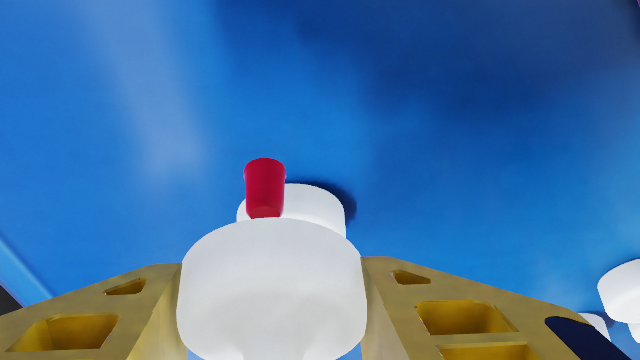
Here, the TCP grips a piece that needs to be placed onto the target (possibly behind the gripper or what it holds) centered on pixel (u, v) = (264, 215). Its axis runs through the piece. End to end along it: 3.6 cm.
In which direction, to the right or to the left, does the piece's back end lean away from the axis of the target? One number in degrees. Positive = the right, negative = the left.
0

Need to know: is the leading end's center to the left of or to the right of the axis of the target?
right

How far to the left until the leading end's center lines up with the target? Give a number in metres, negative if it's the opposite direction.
0.0016

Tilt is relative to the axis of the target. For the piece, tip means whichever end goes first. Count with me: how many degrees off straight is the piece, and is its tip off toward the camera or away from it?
6 degrees, away from the camera.

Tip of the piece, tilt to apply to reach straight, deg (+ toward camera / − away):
6°

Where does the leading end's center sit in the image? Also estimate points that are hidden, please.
(273, 275)

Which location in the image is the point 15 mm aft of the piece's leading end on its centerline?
(273, 352)

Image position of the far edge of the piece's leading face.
(272, 322)

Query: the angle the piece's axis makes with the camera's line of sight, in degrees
55 degrees

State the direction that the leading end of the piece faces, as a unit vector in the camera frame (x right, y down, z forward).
[-0.05, -0.73, 0.68]

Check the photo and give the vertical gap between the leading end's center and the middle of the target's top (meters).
0.0126 m

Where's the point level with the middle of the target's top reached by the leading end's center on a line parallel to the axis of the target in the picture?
(273, 216)

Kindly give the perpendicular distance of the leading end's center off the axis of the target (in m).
0.0016 m
